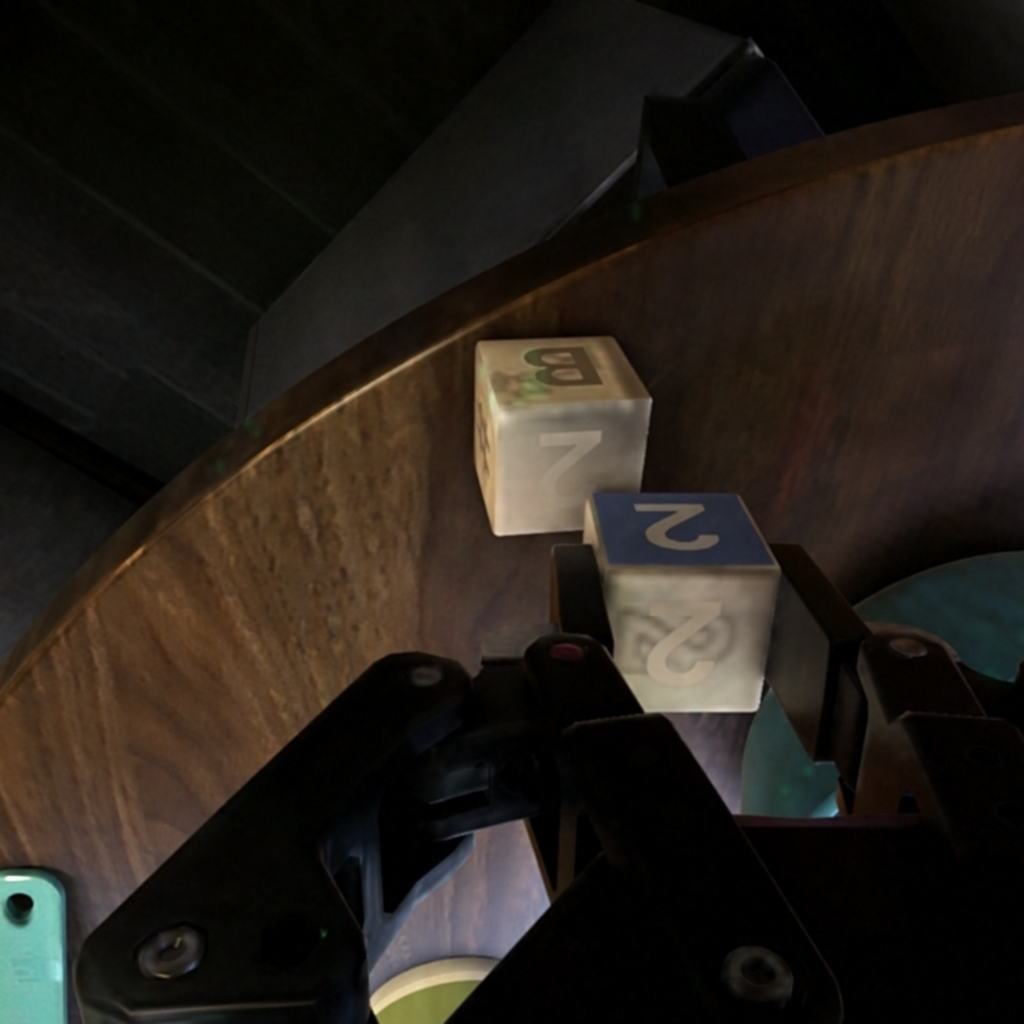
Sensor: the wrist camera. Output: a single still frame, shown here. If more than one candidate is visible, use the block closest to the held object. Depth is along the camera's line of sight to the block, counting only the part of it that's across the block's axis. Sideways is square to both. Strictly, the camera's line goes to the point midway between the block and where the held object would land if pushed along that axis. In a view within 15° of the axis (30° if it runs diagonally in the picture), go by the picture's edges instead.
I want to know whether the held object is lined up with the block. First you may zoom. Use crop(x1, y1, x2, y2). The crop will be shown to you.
crop(370, 270, 920, 820)
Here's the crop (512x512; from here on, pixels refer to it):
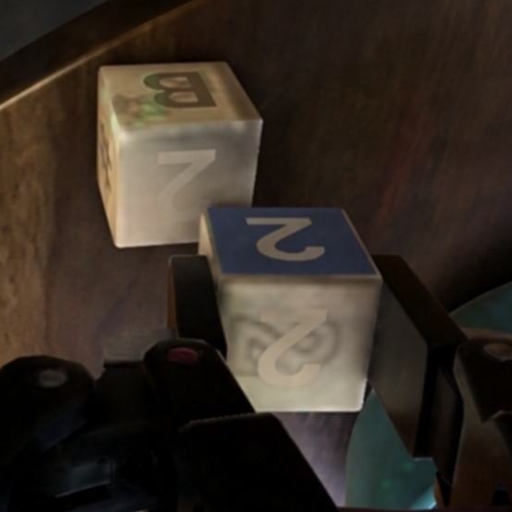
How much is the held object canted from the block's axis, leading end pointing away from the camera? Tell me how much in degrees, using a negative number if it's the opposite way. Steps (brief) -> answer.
If it were straight, the held object would be seen about 41° from end-on
It's seen about 31° from end-on
Its tail end leans 41 - 31 = 10° closer to the camera, so its leading end points farther from the camera
=> 10
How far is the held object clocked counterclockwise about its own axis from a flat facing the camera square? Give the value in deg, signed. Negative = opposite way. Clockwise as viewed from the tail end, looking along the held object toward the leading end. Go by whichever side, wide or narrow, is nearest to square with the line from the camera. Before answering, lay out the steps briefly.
Across its leading end, its midline runs from [196, 269] to [335, 269]
Square to the camera, that would run from [199, 290] to [334, 247]
So it's rolled about 21° clockwise
=> -21
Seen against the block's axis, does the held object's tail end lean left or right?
Left
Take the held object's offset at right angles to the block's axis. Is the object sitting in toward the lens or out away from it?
out
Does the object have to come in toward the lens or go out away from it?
in
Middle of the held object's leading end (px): [266, 269]
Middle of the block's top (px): [187, 186]
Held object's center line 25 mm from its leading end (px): [288, 334]
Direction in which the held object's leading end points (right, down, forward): [-0.03, -0.44, 0.90]
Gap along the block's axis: 8.7 mm
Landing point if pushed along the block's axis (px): [254, 245]
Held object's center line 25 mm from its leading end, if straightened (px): [305, 348]
